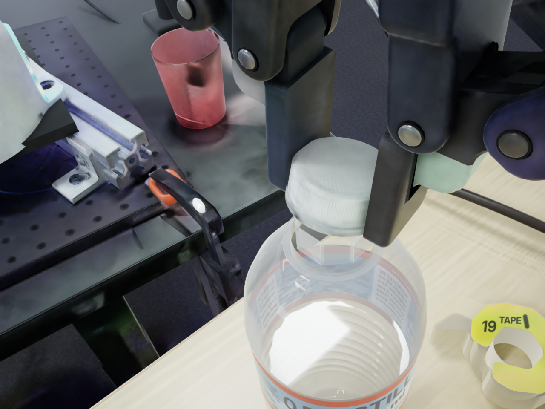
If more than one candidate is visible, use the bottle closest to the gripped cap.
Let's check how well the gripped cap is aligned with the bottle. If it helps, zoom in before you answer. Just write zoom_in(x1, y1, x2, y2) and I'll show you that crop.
zoom_in(240, 110, 420, 290)
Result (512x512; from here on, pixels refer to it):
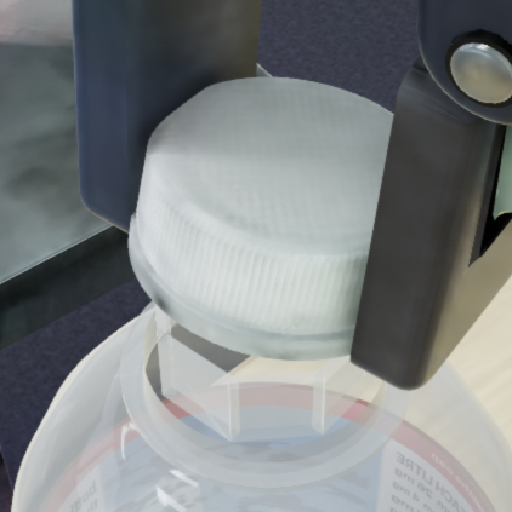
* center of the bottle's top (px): [264, 298]
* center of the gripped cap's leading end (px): [275, 256]
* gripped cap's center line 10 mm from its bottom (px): [292, 177]
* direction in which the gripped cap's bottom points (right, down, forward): [-0.08, 0.74, 0.67]
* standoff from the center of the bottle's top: 4.7 mm
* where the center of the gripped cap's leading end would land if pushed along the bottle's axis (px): [274, 288]
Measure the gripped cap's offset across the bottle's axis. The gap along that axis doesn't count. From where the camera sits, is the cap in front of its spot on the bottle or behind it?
behind
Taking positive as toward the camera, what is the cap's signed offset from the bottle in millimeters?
-1.4 mm
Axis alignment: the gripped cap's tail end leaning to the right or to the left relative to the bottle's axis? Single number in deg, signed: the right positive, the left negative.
+9
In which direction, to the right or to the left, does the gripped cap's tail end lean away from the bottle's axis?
right
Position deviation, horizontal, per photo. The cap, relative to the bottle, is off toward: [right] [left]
Right
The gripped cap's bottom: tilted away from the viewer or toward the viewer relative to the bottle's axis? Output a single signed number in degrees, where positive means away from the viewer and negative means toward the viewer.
-7
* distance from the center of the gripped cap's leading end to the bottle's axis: 1.7 mm
